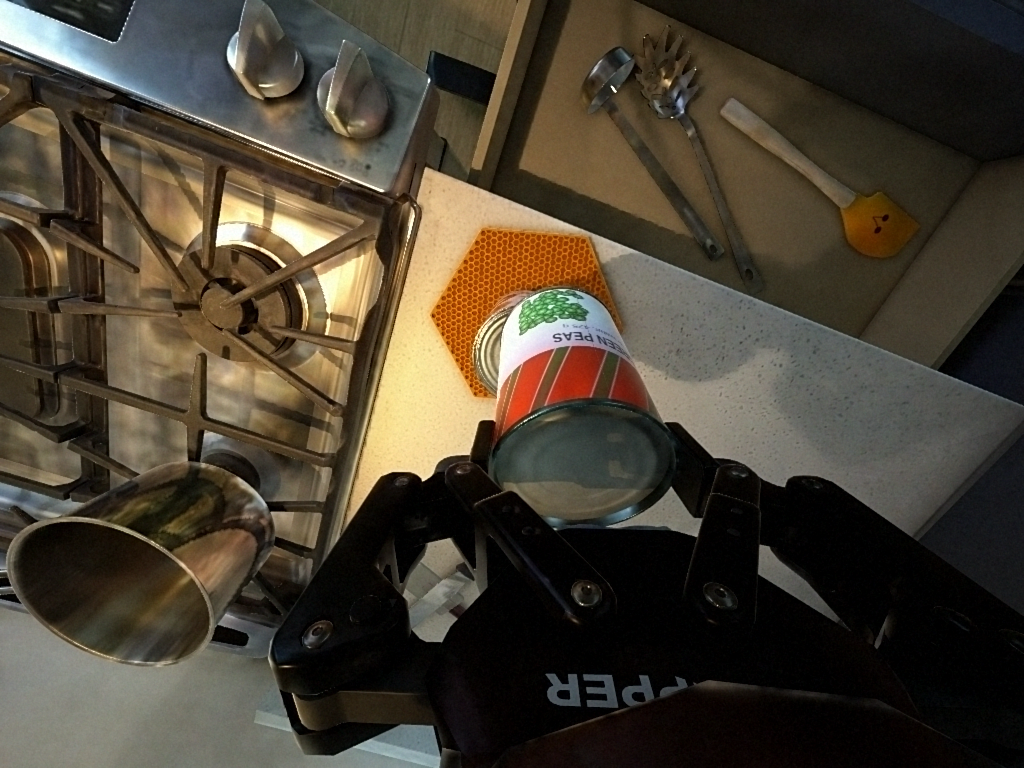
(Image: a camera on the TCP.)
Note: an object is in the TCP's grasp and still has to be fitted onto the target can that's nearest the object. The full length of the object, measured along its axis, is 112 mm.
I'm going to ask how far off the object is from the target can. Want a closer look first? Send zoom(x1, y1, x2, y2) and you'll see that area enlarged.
zoom(340, 170, 700, 530)
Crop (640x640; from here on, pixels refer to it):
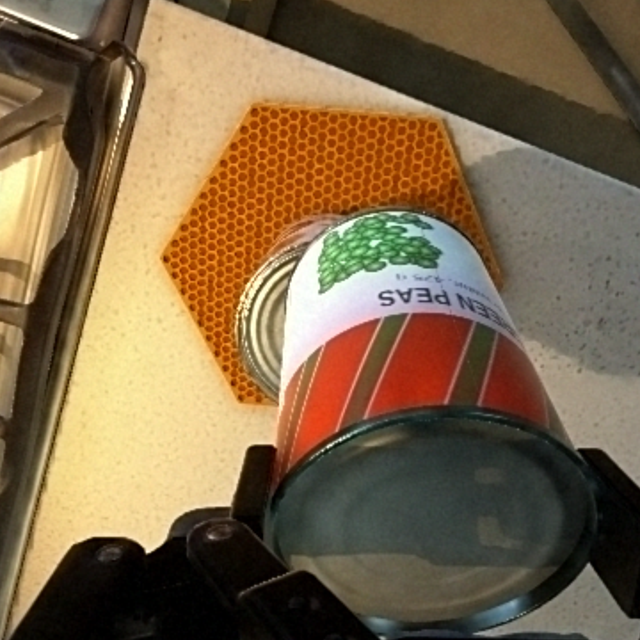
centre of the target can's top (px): x=327, y=333
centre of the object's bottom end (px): x=386, y=304
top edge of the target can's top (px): x=328, y=238
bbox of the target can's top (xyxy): [234, 239, 420, 419]
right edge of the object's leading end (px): x=489, y=304
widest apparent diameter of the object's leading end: 207 px
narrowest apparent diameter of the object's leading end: 179 px
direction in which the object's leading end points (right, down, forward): [0.01, -0.58, 0.82]
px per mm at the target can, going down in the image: 2.4
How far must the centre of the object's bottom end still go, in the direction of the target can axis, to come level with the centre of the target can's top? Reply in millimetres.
Unclear at this size: roughly 2 to 29 mm. A closer look would help.
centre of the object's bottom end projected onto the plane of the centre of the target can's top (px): x=383, y=297
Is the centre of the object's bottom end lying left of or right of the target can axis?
right
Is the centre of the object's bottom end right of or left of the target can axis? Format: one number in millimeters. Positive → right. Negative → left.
22
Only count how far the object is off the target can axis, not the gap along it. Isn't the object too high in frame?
Yes
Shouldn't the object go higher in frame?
No
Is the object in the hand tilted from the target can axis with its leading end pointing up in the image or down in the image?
up
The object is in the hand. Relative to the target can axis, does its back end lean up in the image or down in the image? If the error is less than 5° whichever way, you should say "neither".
down
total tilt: 16°
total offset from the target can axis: 26 mm
